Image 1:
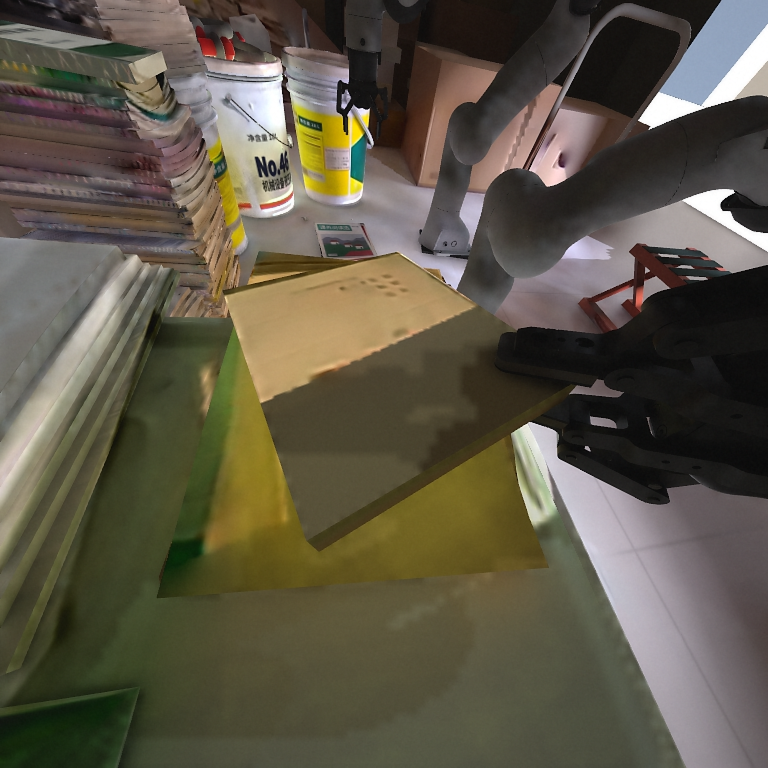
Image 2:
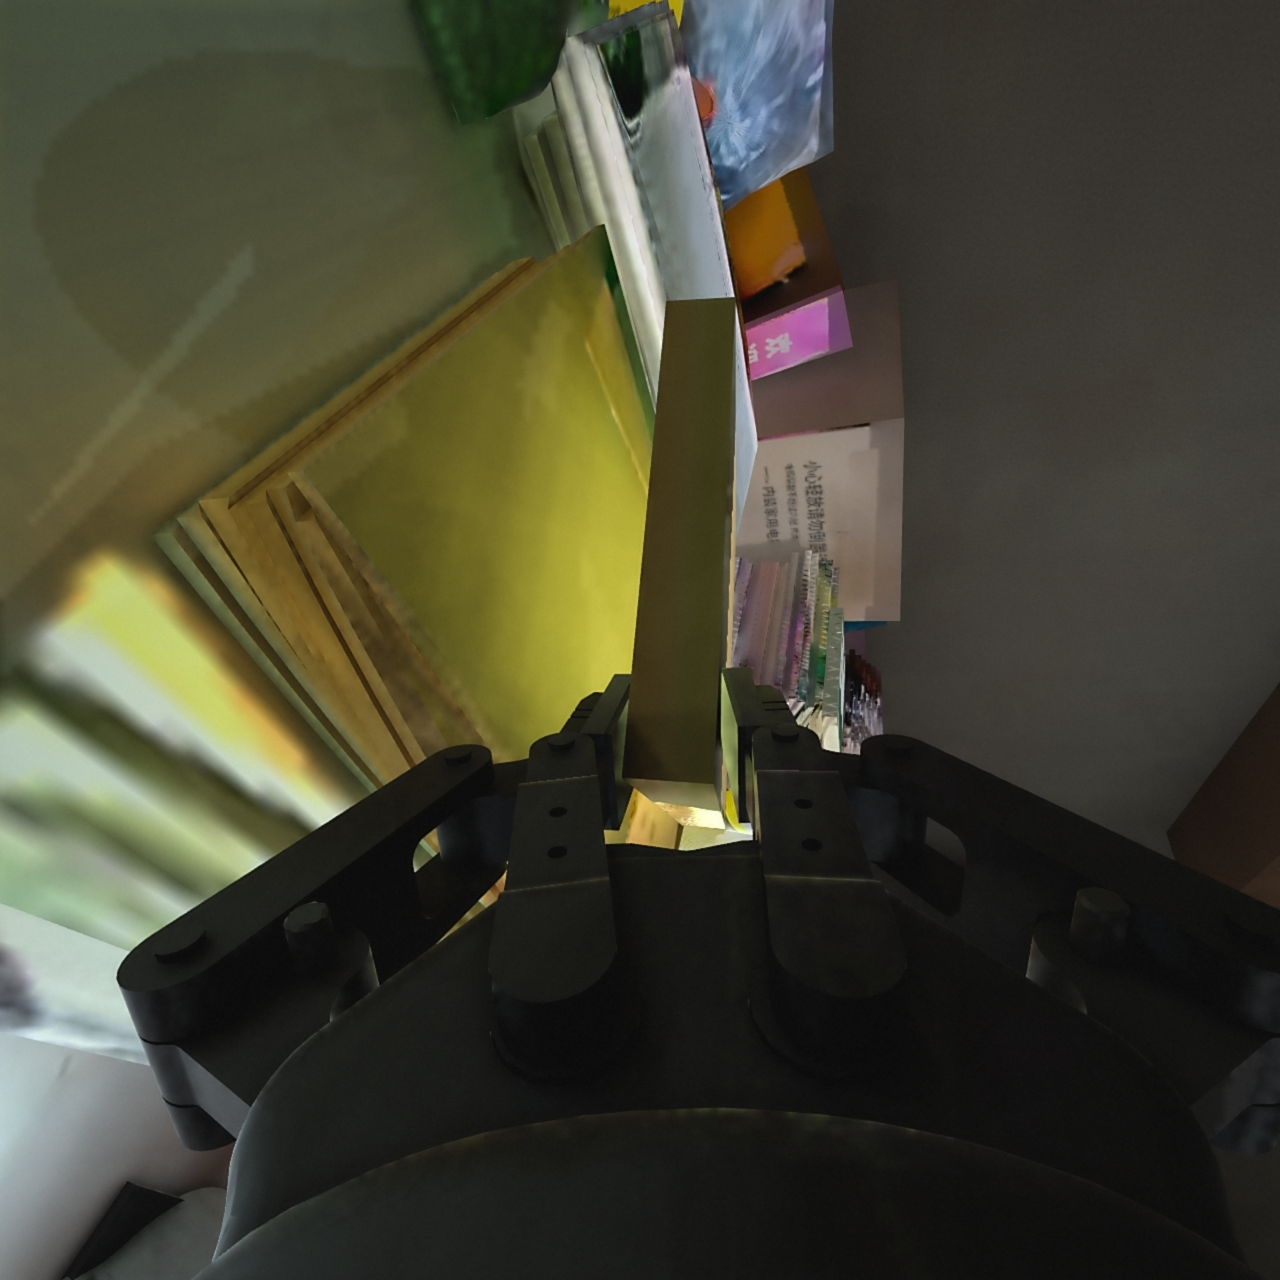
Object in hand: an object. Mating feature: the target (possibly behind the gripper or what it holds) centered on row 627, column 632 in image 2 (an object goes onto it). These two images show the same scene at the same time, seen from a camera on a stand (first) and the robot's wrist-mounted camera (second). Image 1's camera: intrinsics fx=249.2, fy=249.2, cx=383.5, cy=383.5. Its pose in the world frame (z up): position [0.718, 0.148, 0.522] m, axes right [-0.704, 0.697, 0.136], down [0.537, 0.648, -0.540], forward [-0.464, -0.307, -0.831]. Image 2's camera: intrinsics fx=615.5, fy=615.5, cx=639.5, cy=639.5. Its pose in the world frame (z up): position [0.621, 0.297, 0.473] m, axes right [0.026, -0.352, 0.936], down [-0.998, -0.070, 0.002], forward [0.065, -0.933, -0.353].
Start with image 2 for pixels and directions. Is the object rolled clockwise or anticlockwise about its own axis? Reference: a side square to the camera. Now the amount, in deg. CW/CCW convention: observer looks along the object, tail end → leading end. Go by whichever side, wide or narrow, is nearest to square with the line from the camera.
Clockwise, 20.7 degrees
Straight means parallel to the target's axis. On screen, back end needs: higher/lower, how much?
Higher, 2.0°
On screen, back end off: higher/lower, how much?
Lower, 2.0°
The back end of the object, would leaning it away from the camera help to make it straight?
No
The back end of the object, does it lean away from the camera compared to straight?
Yes
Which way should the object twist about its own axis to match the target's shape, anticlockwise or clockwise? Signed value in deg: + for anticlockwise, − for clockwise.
-24.6
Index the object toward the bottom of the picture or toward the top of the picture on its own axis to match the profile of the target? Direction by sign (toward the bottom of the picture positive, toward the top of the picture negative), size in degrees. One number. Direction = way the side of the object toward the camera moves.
-24.6
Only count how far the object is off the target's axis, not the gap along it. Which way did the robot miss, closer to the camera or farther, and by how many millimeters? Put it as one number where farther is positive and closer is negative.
-11.2 mm
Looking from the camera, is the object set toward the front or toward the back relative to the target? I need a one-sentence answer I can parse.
It is set toward the front.
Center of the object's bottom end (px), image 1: (373, 351)
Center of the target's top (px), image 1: (359, 361)
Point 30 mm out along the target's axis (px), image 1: (362, 330)
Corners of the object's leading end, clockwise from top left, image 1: (235, 315), (396, 274), (564, 400), (311, 558)
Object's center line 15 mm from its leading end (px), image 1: (373, 330)
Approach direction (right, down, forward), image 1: [-0.14, 0.54, 0.83]
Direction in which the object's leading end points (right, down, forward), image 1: [-0.01, 0.67, 0.75]
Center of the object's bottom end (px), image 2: (676, 623)
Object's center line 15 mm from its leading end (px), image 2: (718, 624)
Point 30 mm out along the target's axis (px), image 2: (707, 627)
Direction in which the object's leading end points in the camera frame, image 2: [-0.99, -0.03, 0.16]
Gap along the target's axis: 21.6 mm
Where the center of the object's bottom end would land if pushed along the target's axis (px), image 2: (621, 623)
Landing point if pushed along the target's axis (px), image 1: (370, 372)
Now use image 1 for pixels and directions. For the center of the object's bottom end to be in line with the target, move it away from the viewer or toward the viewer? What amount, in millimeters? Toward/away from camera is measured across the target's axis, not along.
Away, 7.9 mm
